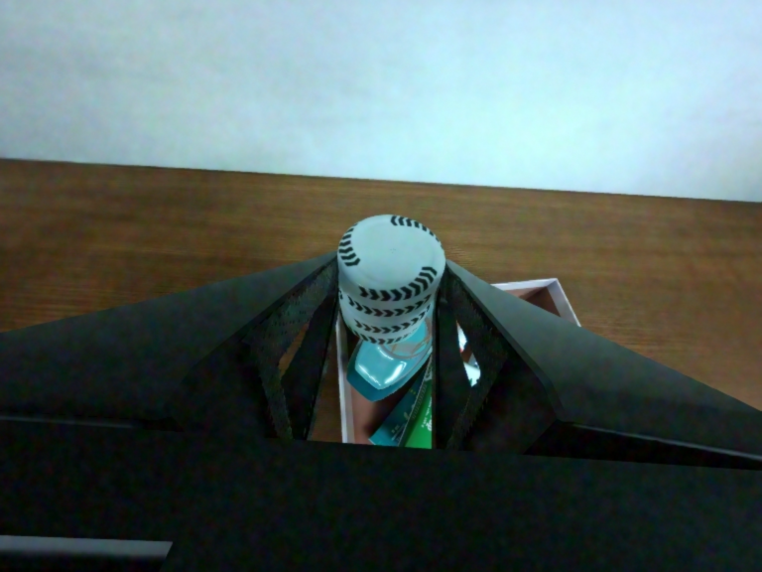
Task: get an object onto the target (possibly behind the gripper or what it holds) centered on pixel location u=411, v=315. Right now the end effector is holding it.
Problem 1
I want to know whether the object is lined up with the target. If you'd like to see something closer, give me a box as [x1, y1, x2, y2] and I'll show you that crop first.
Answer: [230, 190, 460, 420]
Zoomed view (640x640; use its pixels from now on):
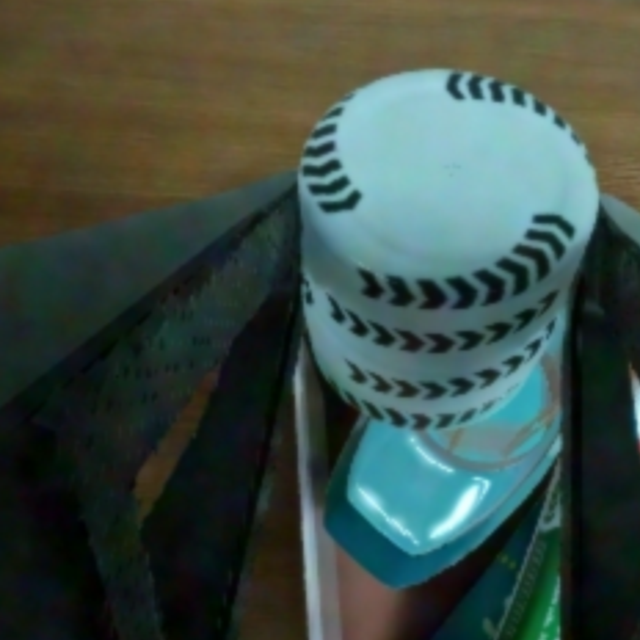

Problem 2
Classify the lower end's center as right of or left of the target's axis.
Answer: Left

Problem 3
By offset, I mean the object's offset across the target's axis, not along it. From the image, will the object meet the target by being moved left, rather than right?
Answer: No

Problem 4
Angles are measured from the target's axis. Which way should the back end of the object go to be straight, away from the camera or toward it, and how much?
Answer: Toward the camera, 8.8 degrees.

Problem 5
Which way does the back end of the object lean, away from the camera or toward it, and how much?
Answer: Away from the camera, 8.8 degrees.

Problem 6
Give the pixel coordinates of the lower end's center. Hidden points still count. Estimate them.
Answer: (424, 324)

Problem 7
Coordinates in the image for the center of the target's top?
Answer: (502, 350)

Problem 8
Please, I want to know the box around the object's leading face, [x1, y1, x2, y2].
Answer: [310, 232, 537, 433]

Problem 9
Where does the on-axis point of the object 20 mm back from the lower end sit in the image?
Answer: (438, 243)

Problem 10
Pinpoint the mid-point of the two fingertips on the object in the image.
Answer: (442, 224)

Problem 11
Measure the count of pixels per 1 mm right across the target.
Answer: 6.4

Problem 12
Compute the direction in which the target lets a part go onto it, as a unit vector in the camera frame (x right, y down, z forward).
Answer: [-0.04, 0.41, 0.91]

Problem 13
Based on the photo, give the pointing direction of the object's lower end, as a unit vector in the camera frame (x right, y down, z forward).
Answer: [-0.07, 0.54, 0.84]

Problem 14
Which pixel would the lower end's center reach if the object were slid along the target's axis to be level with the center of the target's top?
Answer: (421, 347)
